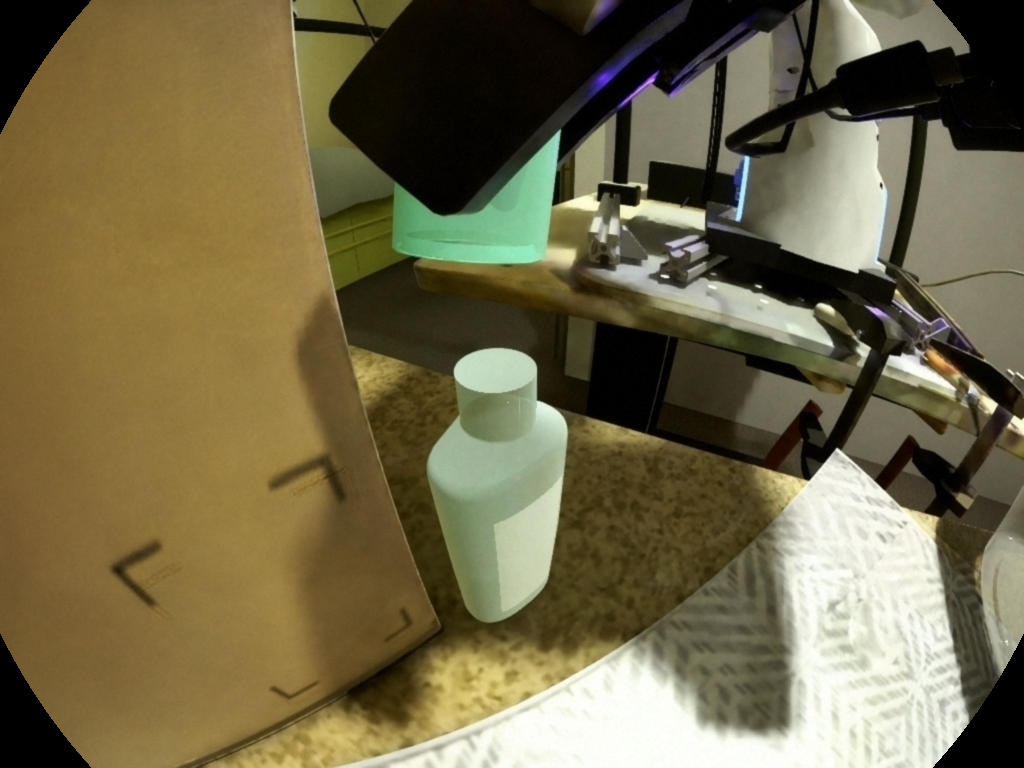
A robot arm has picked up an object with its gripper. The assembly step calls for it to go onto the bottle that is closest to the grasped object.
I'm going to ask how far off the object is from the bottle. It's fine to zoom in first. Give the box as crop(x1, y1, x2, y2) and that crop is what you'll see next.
crop(280, 110, 670, 500)
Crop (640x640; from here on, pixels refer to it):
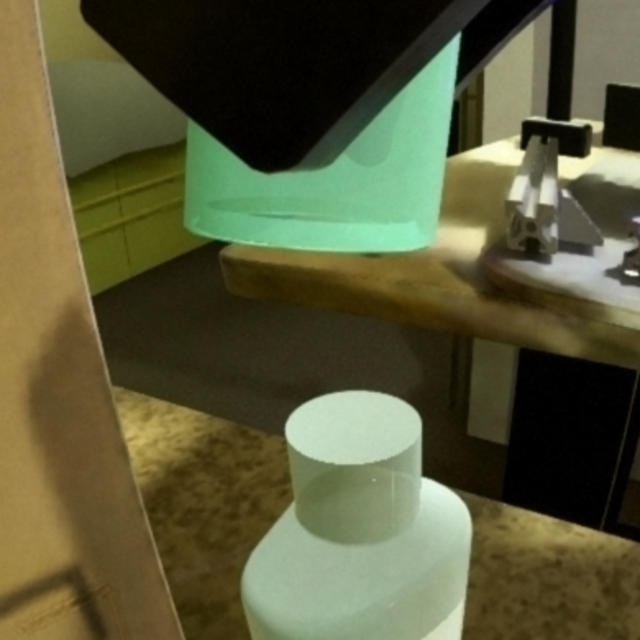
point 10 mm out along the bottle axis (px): [350, 354]
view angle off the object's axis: 82°
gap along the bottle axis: 29 mm
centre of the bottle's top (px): [353, 424]
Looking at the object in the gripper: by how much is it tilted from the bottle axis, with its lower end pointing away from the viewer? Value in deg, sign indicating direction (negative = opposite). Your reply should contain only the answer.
-7
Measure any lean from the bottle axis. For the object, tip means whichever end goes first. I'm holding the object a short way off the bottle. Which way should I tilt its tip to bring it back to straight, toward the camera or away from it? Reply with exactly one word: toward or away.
away
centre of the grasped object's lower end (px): [309, 230]
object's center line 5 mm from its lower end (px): [314, 176]
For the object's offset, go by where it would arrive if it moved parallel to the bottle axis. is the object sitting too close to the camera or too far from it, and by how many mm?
too close to the camera, 13 mm
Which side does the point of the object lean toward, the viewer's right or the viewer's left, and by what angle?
The viewer's left, 7°
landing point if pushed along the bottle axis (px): [327, 488]
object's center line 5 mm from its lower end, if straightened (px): [306, 176]
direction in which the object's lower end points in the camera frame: [-0.10, 0.88, 0.46]
